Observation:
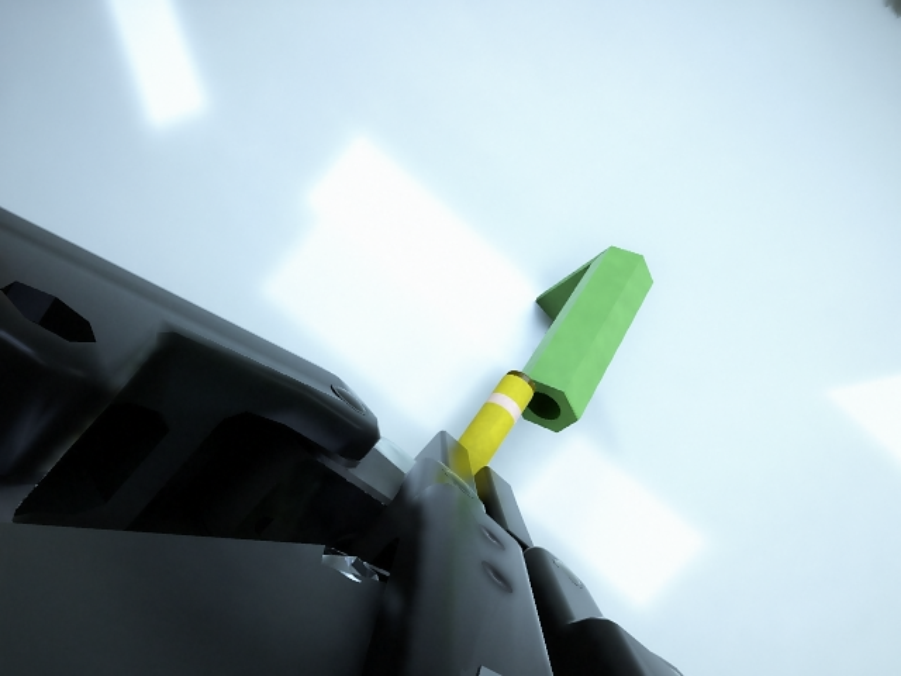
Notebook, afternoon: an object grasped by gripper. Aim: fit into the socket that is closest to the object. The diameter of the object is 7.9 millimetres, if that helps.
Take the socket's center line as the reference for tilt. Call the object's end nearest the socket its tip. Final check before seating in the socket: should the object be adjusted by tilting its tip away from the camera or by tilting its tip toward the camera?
It should be adjusted by tilting its tip 5.1° away from the camera.
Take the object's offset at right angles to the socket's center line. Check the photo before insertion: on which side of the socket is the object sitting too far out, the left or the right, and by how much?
The left, 7.0 mm
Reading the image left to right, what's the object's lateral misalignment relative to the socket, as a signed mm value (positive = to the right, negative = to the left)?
-7.0 mm
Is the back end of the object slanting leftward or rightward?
It slants leftward.
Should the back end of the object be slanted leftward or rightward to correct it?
It should be slanted rightward.
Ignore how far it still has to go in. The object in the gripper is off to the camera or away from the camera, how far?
To the camera, 6.8 mm.
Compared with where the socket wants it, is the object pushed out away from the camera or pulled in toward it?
Pulled in
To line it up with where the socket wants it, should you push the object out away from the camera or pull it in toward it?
Push out
